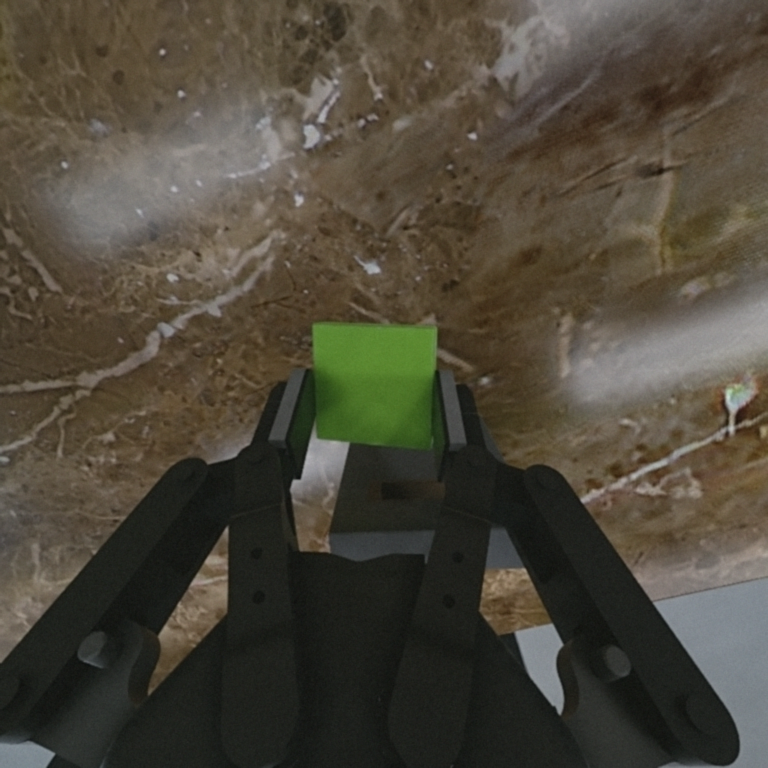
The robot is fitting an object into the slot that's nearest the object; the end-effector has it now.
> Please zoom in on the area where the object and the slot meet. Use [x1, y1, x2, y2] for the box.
[230, 200, 610, 580]
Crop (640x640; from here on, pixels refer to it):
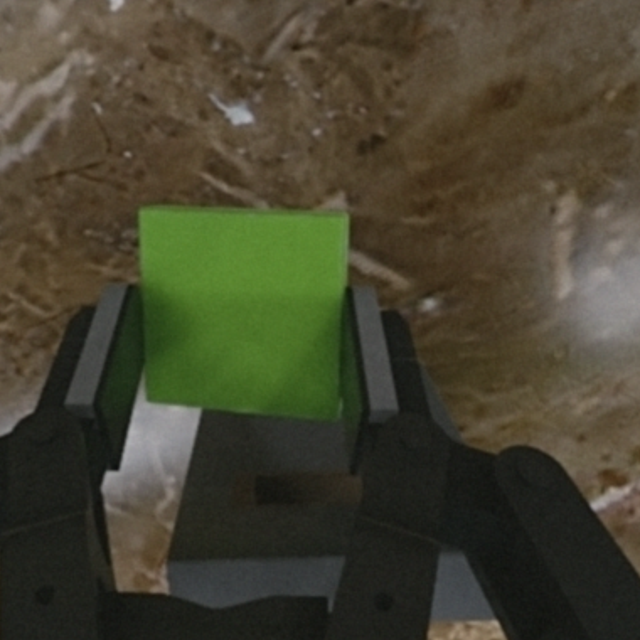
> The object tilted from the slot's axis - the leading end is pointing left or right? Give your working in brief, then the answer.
Leading end at (243,405)
30 mm back along its center line: (243,288)
If it were straight, that would be at (233,291)
The difference has a component of 8.9 px right
At about 4.24 px/mm, that's 8.9 / 4.24 = 2.1 mm
Its tail end leans asin(2.1 / 30) = 4° that way, so its leading end points left
So: Left
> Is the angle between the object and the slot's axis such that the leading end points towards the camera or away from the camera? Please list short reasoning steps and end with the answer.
Leading end at (243,405)
30 mm back along its center line: (243,288)
If it were straight, that would be at (233,291)
The difference has a component of 4.3 px away from the camera
At about 1.35 px/mm, that's 4.3 / 1.35 = 3.2 mm
Its tail end leans asin(3.2 / 30) = 6° that way, so its leading end points towards the camera
So: Towards
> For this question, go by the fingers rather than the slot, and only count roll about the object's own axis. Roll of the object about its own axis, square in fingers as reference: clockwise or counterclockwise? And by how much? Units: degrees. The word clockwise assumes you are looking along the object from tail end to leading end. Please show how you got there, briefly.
Across its leading end, its midline runs from (151,397) to (340,415)
Square in the fingers, that would run from (146,403) to (340,407)
So it's rolled about 11° clockwise
So: Clockwise, 11°
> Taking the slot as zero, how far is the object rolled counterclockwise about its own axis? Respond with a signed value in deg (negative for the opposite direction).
-10
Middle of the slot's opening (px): (350,486)
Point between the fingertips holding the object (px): (240,325)
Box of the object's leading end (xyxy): [144, 390, 341, 423]
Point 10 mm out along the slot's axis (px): (349,453)
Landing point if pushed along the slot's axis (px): (249,489)
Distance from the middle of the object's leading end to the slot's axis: 26.4 mm
